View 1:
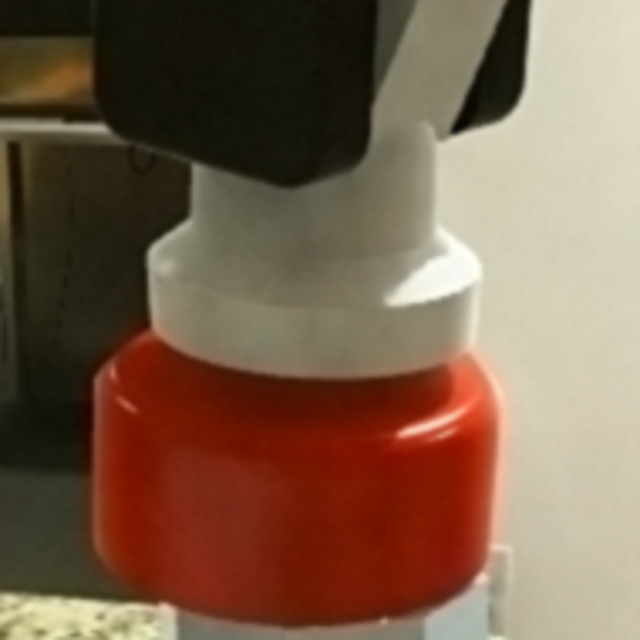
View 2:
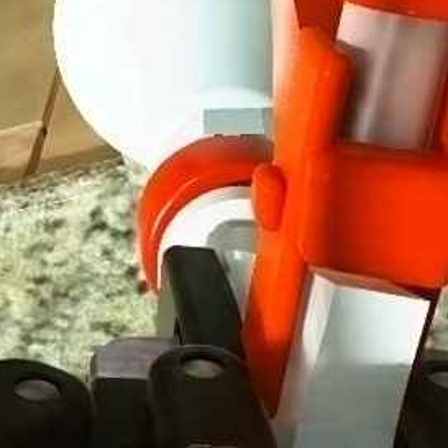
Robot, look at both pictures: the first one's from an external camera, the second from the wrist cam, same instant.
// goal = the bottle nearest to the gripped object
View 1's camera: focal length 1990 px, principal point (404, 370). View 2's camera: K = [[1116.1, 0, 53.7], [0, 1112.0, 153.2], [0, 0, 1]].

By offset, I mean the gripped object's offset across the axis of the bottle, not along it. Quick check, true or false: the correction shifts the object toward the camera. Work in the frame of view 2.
True
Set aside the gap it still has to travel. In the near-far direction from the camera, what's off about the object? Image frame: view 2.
It's too far from the camera.
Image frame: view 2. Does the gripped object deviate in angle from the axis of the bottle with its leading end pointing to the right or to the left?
left
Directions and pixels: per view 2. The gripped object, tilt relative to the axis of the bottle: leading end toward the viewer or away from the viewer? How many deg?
away, 6°
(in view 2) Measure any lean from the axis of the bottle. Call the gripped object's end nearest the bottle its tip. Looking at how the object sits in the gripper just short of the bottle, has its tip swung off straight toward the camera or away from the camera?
Its tip has swung 6° away from the camera.
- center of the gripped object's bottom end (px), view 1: (293, 532)
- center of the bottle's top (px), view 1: (321, 571)
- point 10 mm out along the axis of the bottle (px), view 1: (320, 454)
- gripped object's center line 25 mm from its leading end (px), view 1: (304, 246)
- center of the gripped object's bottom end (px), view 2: (227, 219)
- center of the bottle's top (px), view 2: (232, 197)
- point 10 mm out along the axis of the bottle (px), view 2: (234, 224)
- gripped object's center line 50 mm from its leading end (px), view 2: (272, 358)
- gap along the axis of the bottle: 2.6 mm
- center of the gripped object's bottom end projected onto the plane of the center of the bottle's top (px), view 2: (227, 212)
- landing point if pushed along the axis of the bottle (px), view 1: (293, 562)
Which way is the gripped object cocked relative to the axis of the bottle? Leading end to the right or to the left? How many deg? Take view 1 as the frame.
left, 3°
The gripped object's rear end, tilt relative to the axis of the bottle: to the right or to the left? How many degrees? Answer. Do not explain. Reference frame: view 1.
right, 3°
